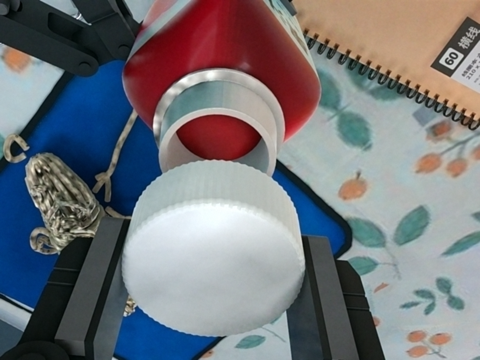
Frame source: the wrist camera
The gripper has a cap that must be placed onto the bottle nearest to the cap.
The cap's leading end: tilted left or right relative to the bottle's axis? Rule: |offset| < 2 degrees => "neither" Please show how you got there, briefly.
Leading end at (215, 230)
10 mm back along its center line: (214, 257)
If it were straight, that would be at (213, 258)
The difference has a component of 0.4 px right
At about 4.36 px/mm, that's 0.4 / 4.36 = 0.1 mm
Its tail end leans asin(0.1 / 10) = 1° that way, so its leading end points left
Final answer: neither

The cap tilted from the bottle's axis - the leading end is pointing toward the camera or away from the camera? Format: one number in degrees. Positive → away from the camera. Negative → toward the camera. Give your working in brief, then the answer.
If it were straight, the cap would be seen about 41° from end-on
It's seen about 39° from end-on
Its tail end leans 41 - 39 = 2° toward the camera, so its leading end points away from the camera
Final answer: 2

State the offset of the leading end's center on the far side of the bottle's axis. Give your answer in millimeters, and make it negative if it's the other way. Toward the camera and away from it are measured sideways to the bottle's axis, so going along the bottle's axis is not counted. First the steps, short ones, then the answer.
Leading end at (215, 230), bottle at (217, 160)
Gap along the axis ≈ 24.2 mm
Pushed straight on, it lands at (219, 175)
Its miss has a component of 14.5 px away from the camera
Scale that way ≈ 2.94 px/mm
Offset = 14.5 / 2.94 = 4.9 mm
Final answer: 4.9
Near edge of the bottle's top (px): (221, 107)
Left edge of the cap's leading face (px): (132, 225)
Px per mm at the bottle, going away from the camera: 3.0
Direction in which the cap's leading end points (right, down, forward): [-0.01, -0.54, 0.84]
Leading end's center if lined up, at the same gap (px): (213, 214)
